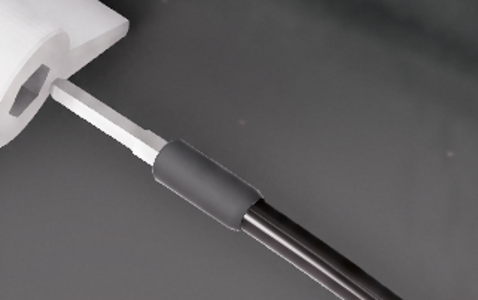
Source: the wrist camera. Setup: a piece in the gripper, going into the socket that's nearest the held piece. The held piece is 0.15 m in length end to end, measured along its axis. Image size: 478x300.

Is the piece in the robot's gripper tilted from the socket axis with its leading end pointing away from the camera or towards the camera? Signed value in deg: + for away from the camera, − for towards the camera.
14
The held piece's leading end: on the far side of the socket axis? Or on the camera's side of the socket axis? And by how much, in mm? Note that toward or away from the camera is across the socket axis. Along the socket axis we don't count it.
0.8 mm to the far side
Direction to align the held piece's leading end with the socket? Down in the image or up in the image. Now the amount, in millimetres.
2.7 mm down
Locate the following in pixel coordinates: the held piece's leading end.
(54, 85)
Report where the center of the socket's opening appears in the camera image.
(29, 90)
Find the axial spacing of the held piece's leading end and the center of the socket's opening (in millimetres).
2.3
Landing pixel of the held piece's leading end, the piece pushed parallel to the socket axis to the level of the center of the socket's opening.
(40, 76)
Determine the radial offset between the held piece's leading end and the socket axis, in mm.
2.8
